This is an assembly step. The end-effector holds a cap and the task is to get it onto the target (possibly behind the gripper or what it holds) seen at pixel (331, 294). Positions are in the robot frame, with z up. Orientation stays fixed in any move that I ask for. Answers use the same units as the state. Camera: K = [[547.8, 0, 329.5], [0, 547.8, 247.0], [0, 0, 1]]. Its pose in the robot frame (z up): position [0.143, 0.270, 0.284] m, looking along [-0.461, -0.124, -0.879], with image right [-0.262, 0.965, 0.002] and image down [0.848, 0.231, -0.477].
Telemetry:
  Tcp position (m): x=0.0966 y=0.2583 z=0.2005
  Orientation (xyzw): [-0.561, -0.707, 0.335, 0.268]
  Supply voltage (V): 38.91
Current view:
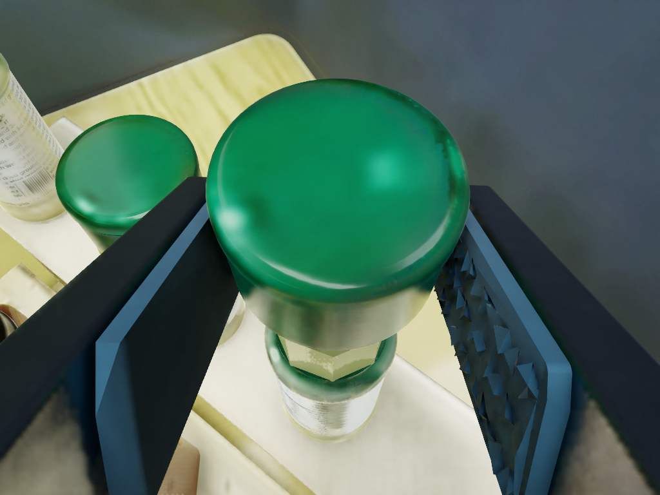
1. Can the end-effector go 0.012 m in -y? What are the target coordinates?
x=0.0966 y=0.2463 z=0.2005

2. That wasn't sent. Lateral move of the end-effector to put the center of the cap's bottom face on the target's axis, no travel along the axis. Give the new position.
x=0.0908 y=0.2563 z=0.2005
